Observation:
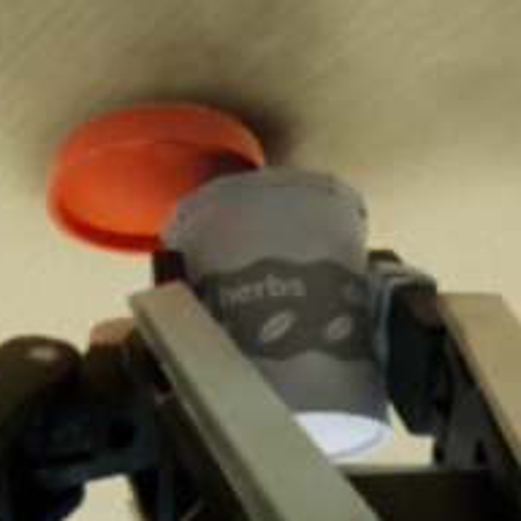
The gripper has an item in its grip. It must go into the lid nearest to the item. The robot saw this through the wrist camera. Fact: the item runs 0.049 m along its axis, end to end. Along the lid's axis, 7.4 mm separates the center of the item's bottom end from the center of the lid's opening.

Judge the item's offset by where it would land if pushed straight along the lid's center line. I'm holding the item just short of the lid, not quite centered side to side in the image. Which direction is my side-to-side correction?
Leftward.
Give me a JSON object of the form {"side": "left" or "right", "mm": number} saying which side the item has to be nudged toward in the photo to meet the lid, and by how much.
{"side": "left", "mm": 23.0}
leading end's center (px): (261, 225)
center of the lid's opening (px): (157, 203)
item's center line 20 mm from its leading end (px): (273, 305)
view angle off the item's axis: 59°
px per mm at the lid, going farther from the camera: 2.3
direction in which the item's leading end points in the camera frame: [0.00, -0.84, 0.54]
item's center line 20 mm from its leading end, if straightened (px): (274, 306)
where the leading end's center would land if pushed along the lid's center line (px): (257, 197)
